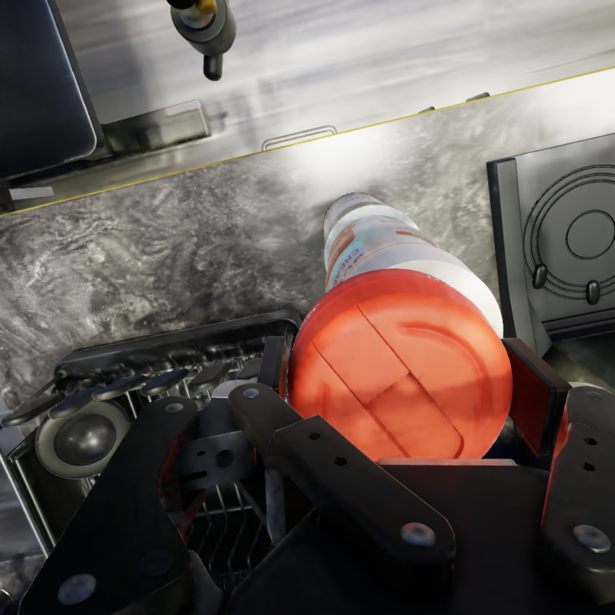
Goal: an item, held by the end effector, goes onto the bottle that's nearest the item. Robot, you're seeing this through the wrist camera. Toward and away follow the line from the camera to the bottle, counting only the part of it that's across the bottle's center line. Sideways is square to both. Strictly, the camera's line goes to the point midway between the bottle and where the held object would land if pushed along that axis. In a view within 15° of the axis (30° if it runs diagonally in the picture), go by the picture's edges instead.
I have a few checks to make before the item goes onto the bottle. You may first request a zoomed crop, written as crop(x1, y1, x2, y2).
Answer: crop(210, 200, 580, 570)
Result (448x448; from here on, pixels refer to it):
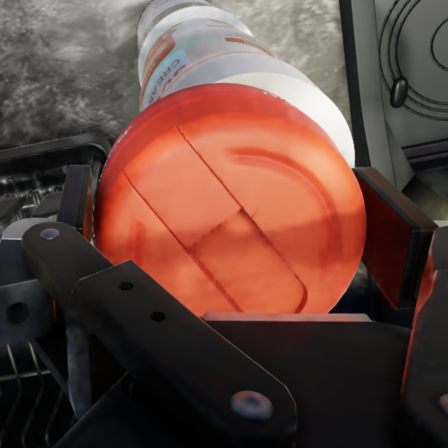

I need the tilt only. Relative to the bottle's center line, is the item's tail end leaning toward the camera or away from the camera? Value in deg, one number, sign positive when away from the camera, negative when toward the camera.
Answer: 1

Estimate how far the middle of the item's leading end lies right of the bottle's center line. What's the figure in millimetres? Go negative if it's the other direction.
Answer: -14.3

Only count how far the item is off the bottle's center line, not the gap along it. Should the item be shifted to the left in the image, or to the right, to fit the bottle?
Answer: It should be shifted to the right.
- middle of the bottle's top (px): (251, 174)
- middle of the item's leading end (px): (213, 199)
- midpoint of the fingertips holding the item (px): (213, 184)
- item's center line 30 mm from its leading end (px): (232, 248)
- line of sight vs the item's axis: 27 degrees
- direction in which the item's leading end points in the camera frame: [0.00, -0.31, 0.95]
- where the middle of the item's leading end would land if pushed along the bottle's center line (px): (210, 188)
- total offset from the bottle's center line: 14.3 mm
